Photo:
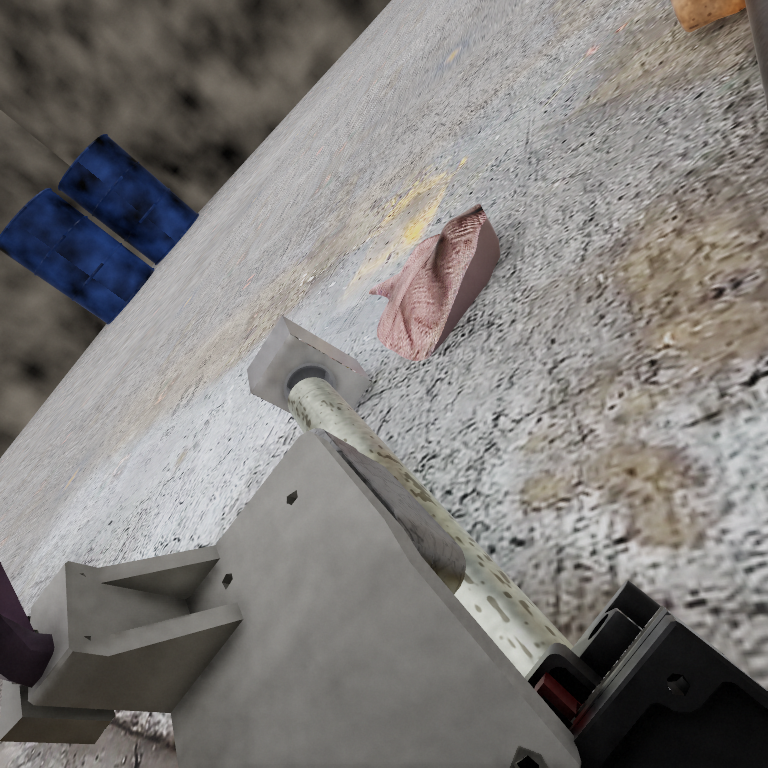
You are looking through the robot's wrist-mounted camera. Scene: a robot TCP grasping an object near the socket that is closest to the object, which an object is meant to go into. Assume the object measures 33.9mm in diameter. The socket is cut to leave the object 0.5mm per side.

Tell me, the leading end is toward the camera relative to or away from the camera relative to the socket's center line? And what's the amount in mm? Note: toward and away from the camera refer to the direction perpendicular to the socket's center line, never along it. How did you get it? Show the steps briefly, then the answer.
Leading end at (311, 400), socket at (310, 387)
Gap along the axis ≈ 25.4 mm
Pushed straight in, it lands at (305, 386)
Its miss has a component of 2.9 px toward the camera
Scale that way ≈ 1.22 px/mm
Offset = 2.9 / 1.22 = 2.4 mm
Final answer: 2.4 mm toward
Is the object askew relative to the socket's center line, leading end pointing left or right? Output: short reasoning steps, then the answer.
Leading end at (311, 400)
50 mm back along its center line: (333, 428)
If it were straight, that would be at (324, 432)
The difference has a component of 9.9 px right
At about 1.63 px/mm, that's 9.9 / 1.63 = 6.1 mm
Its rear end leans asin(6.1 / 50) = 7° that way, so its leading end points left
Final answer: Left
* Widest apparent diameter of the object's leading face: 49 px
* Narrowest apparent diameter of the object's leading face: 43 px
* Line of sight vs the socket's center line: 25°
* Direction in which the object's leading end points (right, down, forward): [-0.40, -0.33, 0.85]
